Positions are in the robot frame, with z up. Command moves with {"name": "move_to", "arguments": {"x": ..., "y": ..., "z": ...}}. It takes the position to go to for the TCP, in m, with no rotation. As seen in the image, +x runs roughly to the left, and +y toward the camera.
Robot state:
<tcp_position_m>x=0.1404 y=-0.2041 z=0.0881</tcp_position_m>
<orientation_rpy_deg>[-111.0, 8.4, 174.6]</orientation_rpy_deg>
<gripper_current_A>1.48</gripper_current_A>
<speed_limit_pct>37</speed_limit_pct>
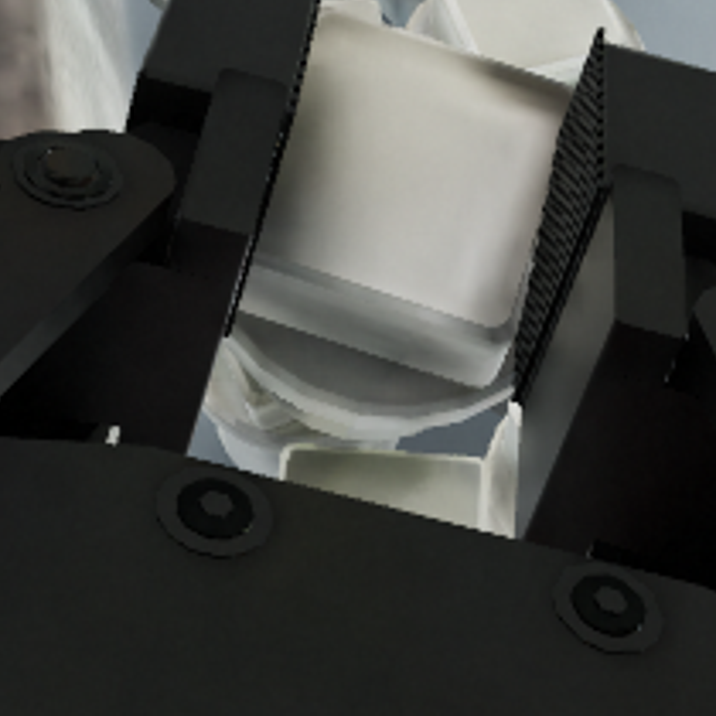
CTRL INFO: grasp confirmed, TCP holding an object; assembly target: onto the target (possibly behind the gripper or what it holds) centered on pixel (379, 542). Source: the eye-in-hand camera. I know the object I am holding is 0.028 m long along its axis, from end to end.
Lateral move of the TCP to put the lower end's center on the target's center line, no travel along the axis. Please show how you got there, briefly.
Now at x=0.1404 y=-0.2041 z=0.0881
Move by x=-0.0027 y=0.0047 z=0.0000
x: 0.1404 - 0.0027 = 0.1377
y: -0.2041 + 0.0047 = -0.1994
z: 0.0881 + 0.0000 = 0.0881
=> {"name": "move_to", "arguments": {"x": 0.1377, "y": -0.1994, "z": 0.0881}}
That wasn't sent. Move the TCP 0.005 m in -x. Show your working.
Now at x=0.1404 y=-0.2041 z=0.0881
Move by x=-0.0050 y=0.0000 z=0.0000
x: 0.1404 - 0.0050 = 0.1354
y: -0.2041 + 0.0000 = -0.2041
z: 0.0881 + 0.0000 = 0.0881
=> {"name": "move_to", "arguments": {"x": 0.1354, "y": -0.2041, "z": 0.0881}}
